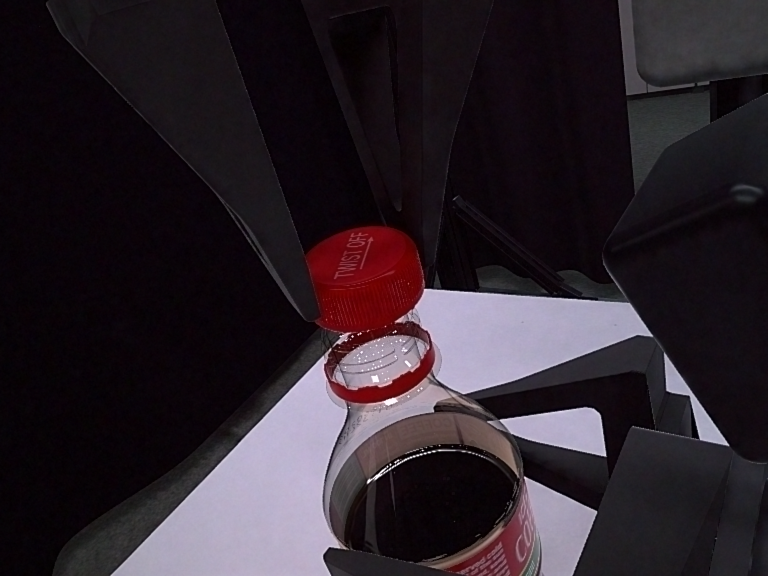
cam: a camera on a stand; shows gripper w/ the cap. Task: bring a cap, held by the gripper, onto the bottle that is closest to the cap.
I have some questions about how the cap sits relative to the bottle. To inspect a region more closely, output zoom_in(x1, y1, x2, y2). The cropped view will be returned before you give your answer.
zoom_in(290, 220, 480, 410)
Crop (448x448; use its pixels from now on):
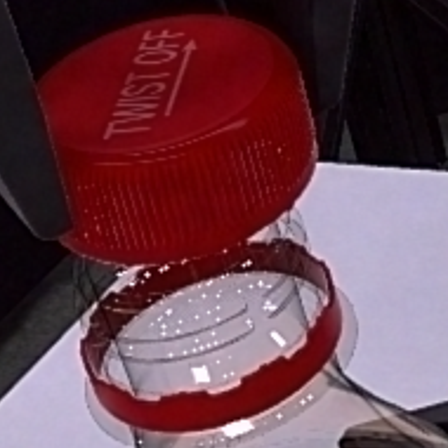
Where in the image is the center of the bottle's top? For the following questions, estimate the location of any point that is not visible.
(176, 232)
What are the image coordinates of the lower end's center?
(181, 178)
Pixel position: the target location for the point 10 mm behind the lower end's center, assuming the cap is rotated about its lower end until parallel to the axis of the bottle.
(152, 97)
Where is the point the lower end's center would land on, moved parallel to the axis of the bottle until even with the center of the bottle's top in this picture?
(199, 232)
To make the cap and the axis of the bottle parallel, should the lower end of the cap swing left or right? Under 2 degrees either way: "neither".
right
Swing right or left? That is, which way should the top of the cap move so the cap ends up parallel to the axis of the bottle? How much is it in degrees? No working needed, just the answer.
left, 3 degrees
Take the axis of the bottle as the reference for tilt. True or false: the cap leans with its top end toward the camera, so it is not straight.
True
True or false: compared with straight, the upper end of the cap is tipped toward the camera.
True
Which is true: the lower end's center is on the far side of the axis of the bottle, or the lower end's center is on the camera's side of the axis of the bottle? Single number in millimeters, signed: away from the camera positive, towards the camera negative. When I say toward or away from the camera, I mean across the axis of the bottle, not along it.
-2
